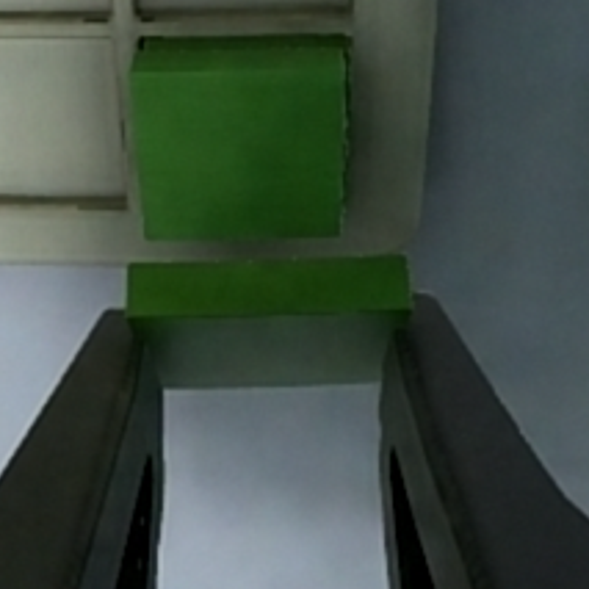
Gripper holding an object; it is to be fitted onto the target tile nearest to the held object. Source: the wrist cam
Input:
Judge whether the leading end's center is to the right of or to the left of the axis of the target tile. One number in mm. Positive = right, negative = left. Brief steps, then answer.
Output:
Leading end at (267, 305), target tile at (239, 160)
Gap along the axis ≈ 25.8 mm
Pushed straight on, it lands at (263, 160)
Its miss has a component of 23.5 px right
Scale that way ≈ 8.33 px/mm
Offset = 23.5 / 8.33 = 2.8 mm
Final answer: +2.8
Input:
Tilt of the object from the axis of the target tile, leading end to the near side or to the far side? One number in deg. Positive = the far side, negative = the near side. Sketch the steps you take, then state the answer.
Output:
If it were straight, the object would be seen about 43° from end-on
It's seen about 71° from end-on
Its back end leans 71 - 43 = 28° to the far side, so its leading end points to the near side
Final answer: -28
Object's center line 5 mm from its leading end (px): (269, 352)
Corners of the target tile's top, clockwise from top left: (126, 71), (347, 66), (342, 238), (143, 242)
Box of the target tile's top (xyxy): [126, 66, 347, 242]
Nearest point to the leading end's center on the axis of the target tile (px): (239, 306)
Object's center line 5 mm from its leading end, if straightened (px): (268, 340)
